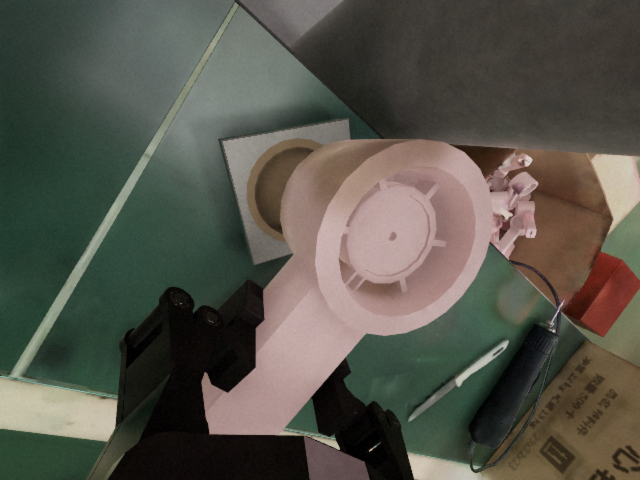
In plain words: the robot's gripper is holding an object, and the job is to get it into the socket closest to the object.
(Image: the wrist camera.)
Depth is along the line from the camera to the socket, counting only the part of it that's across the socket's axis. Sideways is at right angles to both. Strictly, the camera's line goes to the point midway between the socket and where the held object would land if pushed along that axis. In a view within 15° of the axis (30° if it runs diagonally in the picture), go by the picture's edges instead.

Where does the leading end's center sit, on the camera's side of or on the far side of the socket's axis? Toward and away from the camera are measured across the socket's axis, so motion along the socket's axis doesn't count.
Camera's side

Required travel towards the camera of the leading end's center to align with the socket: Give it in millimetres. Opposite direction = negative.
-12.3

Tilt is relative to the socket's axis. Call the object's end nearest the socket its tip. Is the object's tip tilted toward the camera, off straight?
No.

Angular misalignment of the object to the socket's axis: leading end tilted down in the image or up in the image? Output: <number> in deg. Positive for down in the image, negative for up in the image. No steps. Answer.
0
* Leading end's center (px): (347, 211)
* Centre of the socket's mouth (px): (299, 193)
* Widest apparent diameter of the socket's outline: 90 px
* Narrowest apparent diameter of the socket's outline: 84 px
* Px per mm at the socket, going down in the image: 1.4
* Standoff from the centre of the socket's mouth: 92.6 mm
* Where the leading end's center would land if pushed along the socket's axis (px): (288, 179)
